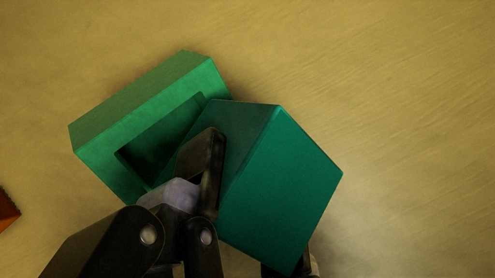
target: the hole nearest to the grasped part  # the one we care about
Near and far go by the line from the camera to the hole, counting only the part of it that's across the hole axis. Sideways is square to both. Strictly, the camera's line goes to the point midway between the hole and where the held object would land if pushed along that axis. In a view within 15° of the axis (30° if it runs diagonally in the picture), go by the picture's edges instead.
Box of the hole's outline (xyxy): [112, 90, 243, 219]
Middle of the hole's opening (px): [186, 158]
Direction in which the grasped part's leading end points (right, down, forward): [-0.59, -0.15, 0.79]
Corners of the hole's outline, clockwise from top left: [112, 153], [200, 90], [243, 161], [172, 219]
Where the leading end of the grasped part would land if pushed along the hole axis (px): [204, 155]
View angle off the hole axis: 31°

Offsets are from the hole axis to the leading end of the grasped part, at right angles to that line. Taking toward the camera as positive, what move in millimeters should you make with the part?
6.9 mm

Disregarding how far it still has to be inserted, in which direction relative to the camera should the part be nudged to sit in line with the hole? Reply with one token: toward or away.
toward
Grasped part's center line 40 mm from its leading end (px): [270, 191]
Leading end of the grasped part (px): [218, 168]

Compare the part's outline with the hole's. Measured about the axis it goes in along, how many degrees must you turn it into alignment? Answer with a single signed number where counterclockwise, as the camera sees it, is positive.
-16 degrees

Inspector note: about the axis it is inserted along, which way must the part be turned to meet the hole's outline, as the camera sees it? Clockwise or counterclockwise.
clockwise
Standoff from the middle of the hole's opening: 18.3 mm
